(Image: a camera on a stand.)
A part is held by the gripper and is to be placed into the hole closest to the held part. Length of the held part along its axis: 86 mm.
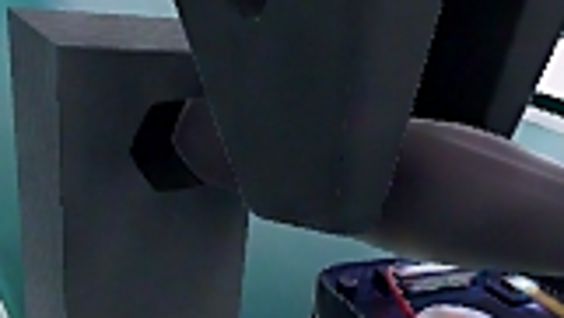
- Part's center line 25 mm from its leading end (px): [325, 164]
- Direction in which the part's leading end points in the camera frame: [-0.53, -0.29, 0.80]

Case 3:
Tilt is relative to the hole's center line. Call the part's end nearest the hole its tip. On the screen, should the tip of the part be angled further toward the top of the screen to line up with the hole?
Yes

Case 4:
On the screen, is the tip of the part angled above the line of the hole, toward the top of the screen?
No
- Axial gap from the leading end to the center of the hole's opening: 1 mm
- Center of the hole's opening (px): [178, 146]
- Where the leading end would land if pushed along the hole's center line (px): [200, 131]
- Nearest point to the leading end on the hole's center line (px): [182, 149]

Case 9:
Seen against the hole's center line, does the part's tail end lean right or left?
Right
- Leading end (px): [205, 134]
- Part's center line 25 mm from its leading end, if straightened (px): [317, 212]

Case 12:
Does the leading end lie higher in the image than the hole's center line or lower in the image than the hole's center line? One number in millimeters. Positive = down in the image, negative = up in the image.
-1

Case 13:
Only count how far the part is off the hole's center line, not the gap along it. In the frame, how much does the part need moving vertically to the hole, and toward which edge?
1 mm, toward the bottom edge

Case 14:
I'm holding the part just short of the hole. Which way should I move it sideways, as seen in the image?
Left.
